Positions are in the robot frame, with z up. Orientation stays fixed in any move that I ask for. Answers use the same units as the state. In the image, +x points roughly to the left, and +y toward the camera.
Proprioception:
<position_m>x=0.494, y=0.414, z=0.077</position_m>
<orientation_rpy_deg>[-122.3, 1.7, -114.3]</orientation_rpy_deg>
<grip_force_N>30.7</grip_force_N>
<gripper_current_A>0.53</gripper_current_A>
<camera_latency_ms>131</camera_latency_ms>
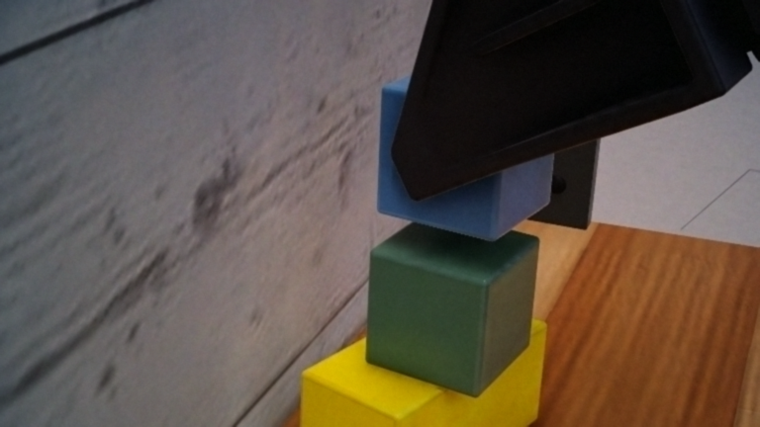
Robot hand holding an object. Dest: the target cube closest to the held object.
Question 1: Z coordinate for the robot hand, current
0.077
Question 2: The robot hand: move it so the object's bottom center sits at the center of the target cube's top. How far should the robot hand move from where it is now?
x=0.001, y=0.001, z=-0.008
